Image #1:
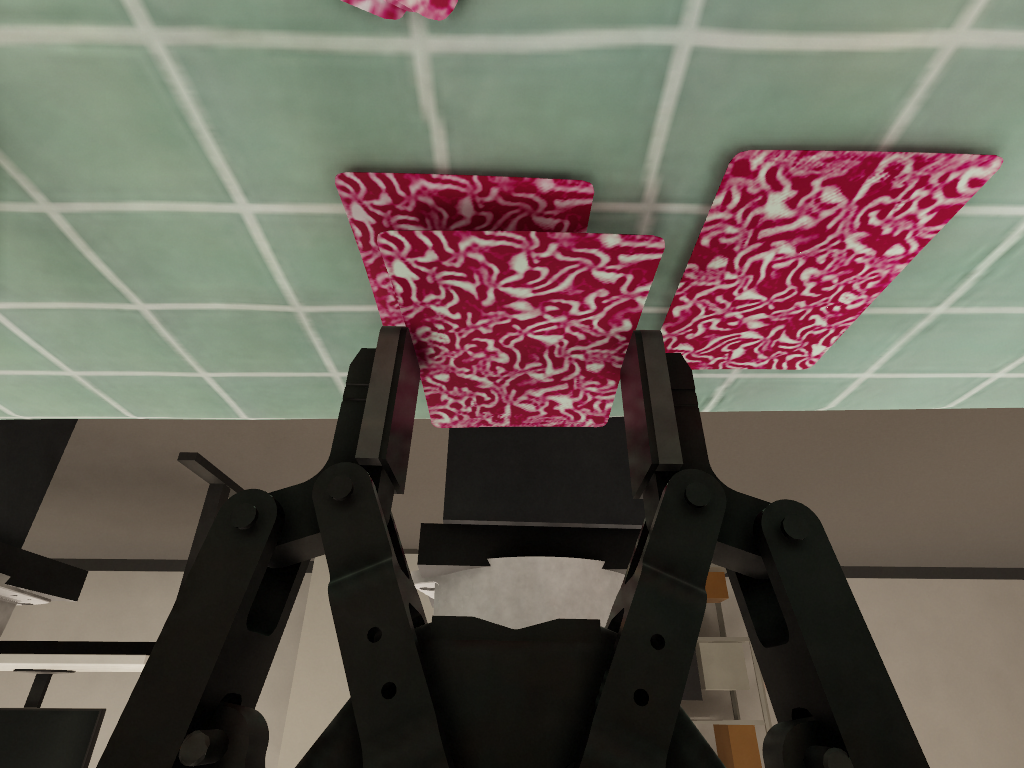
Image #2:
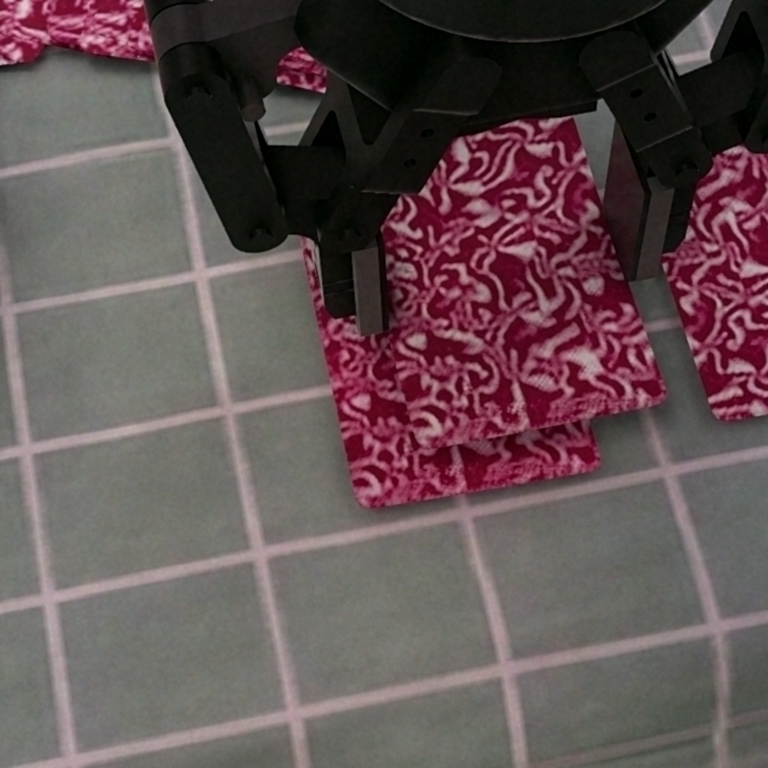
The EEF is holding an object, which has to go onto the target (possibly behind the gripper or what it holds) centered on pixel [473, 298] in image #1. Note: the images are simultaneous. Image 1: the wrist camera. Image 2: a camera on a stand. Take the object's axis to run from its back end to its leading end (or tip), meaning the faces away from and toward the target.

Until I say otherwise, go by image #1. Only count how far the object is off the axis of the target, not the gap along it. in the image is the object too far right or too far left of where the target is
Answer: too far right
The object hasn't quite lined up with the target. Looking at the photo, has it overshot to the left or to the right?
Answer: It has overshot to the right.
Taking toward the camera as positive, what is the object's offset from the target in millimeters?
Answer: 3.3 mm
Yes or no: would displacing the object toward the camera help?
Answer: No
